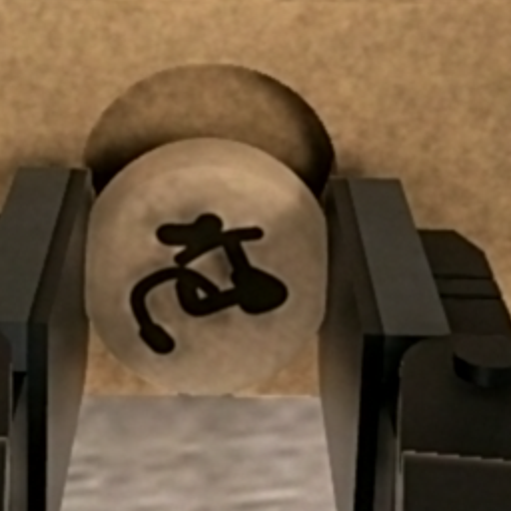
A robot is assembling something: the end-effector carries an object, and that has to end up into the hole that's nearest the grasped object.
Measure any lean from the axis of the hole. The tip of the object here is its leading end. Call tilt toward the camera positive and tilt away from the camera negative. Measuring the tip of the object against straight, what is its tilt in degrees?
-9°
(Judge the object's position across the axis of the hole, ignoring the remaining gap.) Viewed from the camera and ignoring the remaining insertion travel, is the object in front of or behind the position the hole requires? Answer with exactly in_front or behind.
behind
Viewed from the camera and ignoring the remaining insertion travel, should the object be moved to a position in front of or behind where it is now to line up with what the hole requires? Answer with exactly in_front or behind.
in_front
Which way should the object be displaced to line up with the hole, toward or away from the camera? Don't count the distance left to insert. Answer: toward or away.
toward
